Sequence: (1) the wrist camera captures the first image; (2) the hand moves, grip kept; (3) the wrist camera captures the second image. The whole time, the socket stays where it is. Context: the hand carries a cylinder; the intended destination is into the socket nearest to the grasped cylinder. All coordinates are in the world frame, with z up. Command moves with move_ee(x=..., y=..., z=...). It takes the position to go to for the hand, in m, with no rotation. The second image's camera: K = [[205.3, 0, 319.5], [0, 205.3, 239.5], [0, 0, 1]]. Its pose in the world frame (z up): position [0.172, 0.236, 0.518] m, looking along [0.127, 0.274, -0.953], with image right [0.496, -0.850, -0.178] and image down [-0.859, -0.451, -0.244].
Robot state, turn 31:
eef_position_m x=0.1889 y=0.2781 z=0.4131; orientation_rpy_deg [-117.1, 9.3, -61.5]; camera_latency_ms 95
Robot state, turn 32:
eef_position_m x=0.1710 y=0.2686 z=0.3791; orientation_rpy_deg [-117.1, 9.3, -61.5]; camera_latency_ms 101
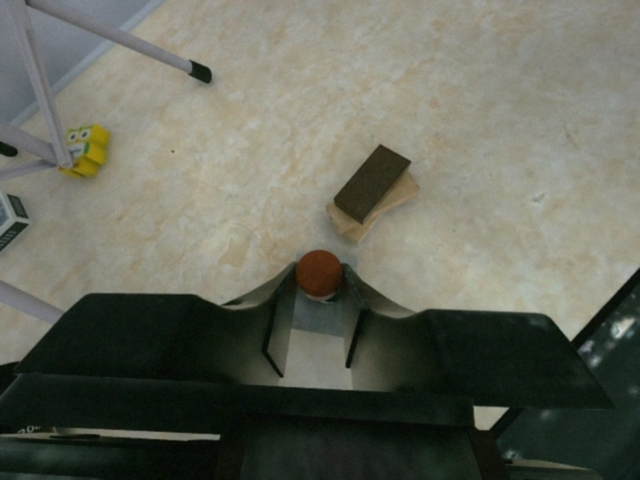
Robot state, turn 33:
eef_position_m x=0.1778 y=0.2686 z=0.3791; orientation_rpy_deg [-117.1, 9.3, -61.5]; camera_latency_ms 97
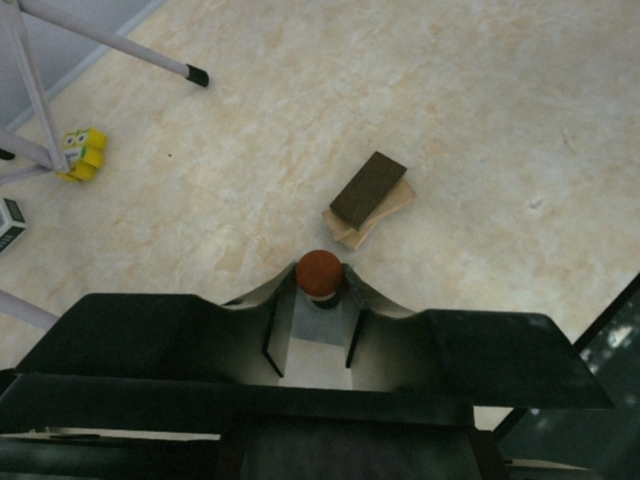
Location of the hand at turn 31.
x=0.1889 y=0.2781 z=0.4131
